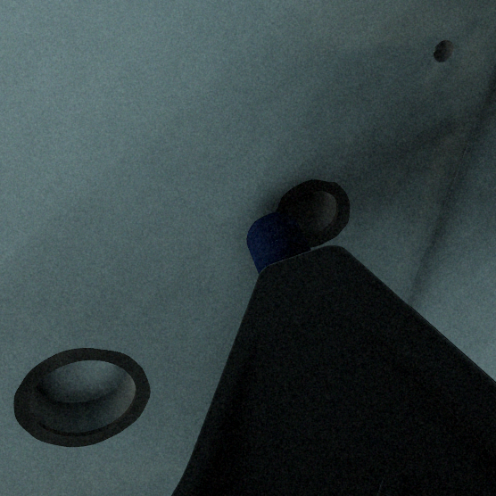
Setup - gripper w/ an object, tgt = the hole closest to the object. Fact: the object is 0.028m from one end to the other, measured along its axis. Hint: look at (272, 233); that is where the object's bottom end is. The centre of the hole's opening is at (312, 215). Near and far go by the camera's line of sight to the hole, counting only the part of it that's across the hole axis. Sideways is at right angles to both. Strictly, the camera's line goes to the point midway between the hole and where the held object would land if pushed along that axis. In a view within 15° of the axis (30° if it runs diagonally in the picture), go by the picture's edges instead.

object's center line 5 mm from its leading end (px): (280, 252)
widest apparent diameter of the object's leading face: 55 px
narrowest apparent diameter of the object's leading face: 44 px
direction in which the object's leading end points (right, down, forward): [-0.25, -0.52, 0.82]
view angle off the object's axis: 37°
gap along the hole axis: 5.1 mm
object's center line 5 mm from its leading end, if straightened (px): (282, 252)
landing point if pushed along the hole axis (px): (262, 216)

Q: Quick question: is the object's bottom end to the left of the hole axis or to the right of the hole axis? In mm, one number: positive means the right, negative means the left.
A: -6.8

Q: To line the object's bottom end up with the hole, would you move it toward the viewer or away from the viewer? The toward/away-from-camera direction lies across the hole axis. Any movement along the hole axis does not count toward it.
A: away

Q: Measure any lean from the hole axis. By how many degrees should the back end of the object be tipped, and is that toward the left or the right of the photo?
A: 3°, toward the right.
